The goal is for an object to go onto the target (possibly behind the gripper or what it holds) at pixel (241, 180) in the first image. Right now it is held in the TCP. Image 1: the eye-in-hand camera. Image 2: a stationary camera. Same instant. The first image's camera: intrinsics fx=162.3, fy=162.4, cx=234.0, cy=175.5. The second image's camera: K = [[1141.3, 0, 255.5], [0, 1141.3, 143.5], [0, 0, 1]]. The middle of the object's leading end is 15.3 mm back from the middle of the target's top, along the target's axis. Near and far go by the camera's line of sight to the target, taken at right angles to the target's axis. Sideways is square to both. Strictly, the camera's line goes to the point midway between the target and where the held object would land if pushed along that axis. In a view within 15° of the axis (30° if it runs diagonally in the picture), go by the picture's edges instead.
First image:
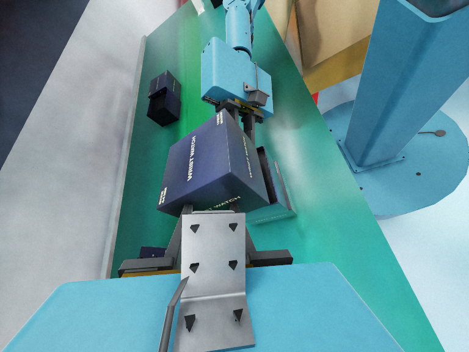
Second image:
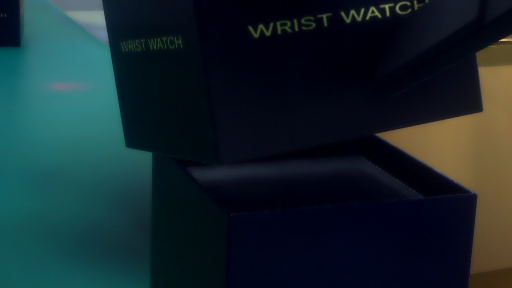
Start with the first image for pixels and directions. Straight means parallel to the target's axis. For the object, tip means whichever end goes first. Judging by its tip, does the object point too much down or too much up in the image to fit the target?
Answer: down
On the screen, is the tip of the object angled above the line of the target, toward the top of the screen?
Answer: No
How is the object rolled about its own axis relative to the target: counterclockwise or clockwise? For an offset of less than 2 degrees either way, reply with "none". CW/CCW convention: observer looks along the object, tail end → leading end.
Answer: counterclockwise
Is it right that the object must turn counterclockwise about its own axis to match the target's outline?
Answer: no
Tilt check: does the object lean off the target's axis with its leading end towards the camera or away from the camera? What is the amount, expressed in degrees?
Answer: towards, 14 degrees
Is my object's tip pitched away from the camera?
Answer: No.
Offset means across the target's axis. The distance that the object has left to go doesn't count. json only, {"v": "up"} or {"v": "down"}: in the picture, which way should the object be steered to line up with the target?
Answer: {"v": "up"}
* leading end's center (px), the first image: (231, 185)
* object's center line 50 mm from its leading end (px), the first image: (206, 166)
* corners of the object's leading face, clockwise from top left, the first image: (206, 172), (255, 146), (270, 204), (205, 228)
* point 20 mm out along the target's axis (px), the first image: (235, 176)
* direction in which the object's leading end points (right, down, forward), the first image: [0.56, 0.46, 0.68]
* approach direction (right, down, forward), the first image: [0.44, 0.32, 0.84]
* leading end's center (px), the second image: (293, 131)
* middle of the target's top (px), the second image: (305, 164)
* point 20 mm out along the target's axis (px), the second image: (308, 109)
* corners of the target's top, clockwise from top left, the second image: (150, 138), (364, 125), (480, 194), (228, 216)
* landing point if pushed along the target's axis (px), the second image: (291, 173)
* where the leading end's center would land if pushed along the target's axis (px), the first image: (236, 188)
